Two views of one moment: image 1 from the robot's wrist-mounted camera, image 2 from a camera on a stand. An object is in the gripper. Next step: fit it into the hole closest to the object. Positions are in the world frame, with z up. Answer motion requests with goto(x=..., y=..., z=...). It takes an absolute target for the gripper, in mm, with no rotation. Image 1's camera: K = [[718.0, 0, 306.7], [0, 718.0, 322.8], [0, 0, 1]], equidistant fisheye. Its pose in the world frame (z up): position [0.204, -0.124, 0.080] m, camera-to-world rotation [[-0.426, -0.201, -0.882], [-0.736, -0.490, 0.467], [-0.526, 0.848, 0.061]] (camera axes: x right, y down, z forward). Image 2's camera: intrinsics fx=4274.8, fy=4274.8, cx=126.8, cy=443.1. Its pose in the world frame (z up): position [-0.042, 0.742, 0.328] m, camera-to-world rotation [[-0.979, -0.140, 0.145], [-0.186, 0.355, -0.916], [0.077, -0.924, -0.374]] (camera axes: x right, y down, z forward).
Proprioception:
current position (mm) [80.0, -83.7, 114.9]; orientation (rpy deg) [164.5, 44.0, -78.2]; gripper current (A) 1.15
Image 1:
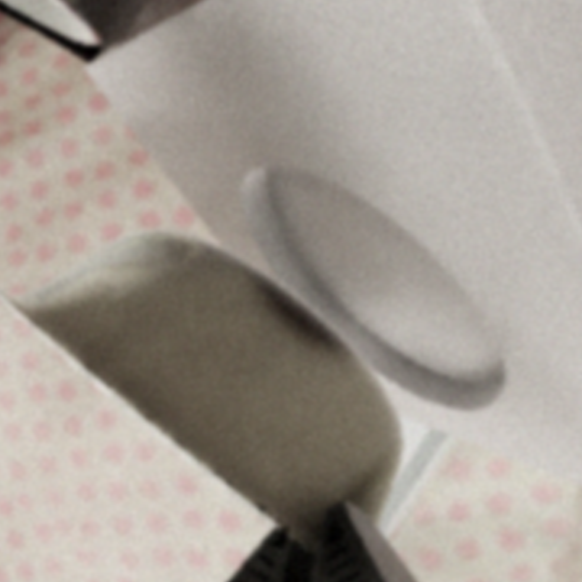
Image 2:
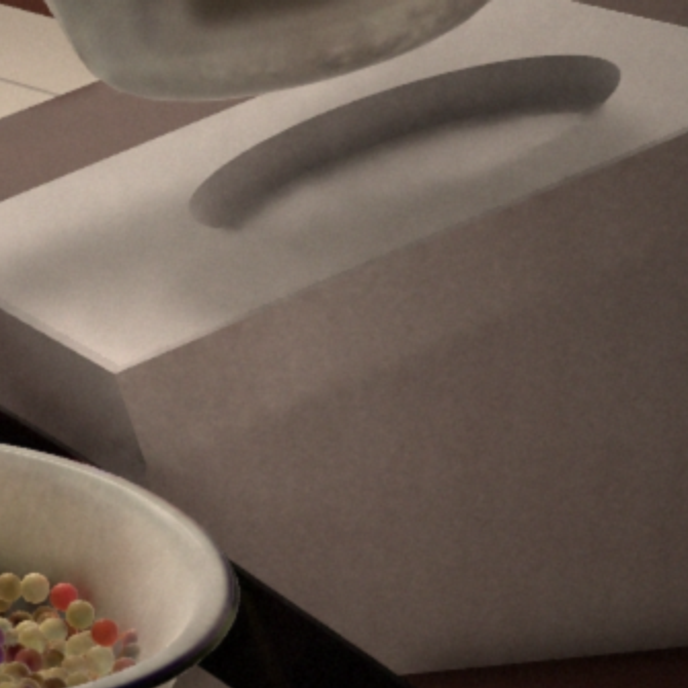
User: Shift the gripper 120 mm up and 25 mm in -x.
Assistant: goto(x=55.0, y=-83.7, z=234.9)
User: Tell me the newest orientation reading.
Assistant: [164.5, 44.0, -78.2]
